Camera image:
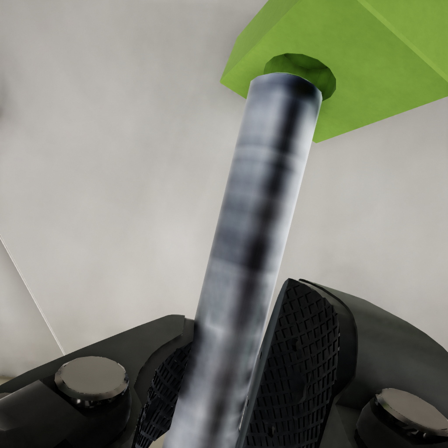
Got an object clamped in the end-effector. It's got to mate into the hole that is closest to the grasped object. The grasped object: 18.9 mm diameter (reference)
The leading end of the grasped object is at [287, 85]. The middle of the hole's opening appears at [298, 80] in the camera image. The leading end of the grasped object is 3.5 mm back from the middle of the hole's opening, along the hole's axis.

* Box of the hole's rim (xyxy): [263, 53, 336, 103]
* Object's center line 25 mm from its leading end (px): [264, 178]
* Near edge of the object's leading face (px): [293, 68]
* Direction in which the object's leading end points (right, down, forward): [0.24, -0.97, 0.02]
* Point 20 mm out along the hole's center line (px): [275, 147]
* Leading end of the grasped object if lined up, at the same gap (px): [294, 92]
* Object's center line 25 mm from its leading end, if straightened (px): [256, 172]
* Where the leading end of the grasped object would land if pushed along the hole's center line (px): [291, 74]
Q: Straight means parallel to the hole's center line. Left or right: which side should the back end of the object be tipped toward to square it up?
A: Left
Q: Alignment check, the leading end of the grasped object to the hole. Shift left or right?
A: Right
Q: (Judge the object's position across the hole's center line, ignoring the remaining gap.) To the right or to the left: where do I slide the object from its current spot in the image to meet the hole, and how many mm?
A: To the right, 2 mm
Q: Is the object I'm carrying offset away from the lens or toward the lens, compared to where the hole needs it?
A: It's offset toward the lens.
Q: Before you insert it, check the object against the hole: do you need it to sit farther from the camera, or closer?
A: Farther
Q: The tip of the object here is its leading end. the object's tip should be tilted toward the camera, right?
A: no
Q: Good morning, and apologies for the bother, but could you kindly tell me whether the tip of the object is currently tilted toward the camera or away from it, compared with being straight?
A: Toward
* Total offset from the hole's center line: 3 mm
